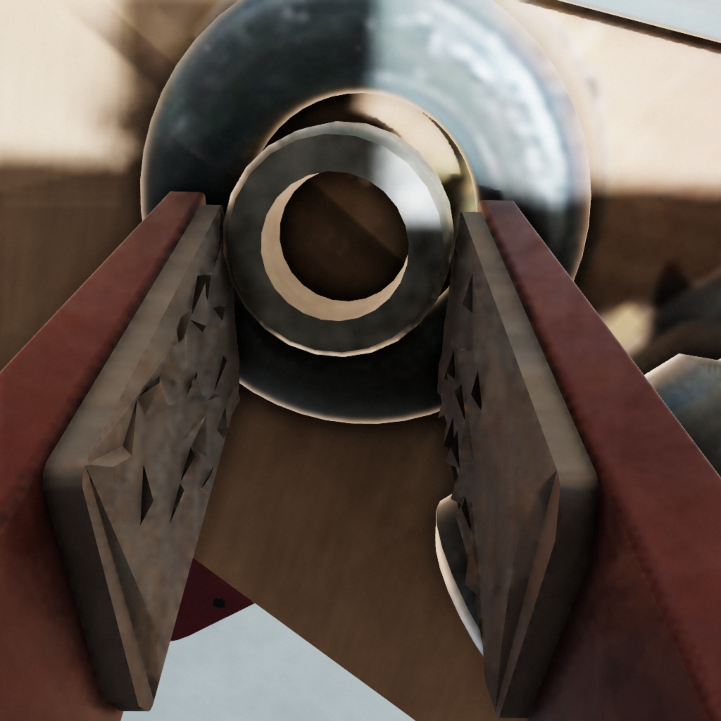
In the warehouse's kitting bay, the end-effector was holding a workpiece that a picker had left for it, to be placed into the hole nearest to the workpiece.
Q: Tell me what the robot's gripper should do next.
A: It's lined up and straight, so slide it straight in.
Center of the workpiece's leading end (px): (344, 236)
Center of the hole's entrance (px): (355, 221)
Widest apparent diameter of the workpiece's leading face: 221 px
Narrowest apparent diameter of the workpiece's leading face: 214 px
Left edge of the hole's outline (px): (207, 220)
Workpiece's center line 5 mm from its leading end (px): (338, 243)
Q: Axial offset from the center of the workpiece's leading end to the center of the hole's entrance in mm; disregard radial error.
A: Hard to tell when looking along the axis: probably 0 to 7 mm. A side view would help.
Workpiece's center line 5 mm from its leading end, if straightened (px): (338, 244)
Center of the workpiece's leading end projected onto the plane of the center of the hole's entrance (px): (347, 232)
